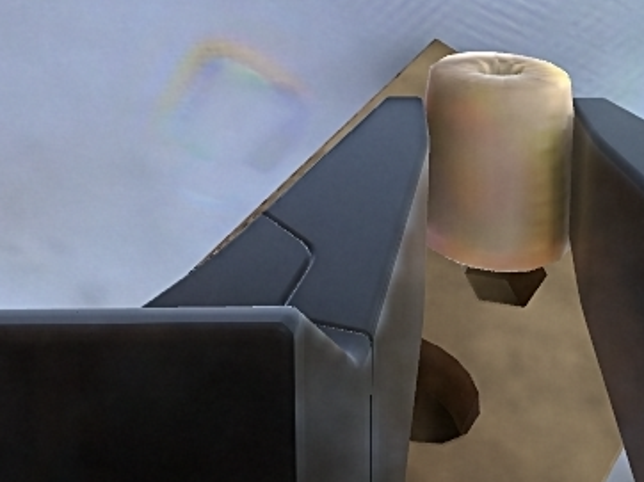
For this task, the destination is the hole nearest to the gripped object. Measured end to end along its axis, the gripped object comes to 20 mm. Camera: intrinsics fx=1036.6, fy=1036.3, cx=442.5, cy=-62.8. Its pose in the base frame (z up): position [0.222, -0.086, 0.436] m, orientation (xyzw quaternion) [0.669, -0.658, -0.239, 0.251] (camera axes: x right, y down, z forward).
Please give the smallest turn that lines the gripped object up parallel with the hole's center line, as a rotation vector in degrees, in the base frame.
[-4, -25, -8]
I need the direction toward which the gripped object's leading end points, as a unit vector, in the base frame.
[-0.90, 0.01, 0.43]
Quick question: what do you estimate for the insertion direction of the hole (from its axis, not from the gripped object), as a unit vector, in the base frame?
[-0.99, 0.17, 0.00]
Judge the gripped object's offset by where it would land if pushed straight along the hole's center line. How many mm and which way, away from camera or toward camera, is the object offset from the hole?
1.0 mm away from the camera.
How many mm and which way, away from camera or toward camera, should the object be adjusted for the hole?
1.0 mm toward the camera.
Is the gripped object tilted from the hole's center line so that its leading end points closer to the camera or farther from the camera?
Closer
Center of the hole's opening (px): (414, 386)
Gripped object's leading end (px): (491, 240)
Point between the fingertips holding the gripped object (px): (489, 145)
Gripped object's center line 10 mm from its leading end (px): (495, 154)
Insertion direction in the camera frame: [-0.19, 0.75, 0.64]
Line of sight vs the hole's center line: 28°
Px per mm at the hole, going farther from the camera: 7.6
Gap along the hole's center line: 33.1 mm
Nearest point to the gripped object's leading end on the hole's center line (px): (468, 238)
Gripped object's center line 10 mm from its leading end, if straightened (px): (514, 184)
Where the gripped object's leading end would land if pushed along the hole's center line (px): (433, 387)
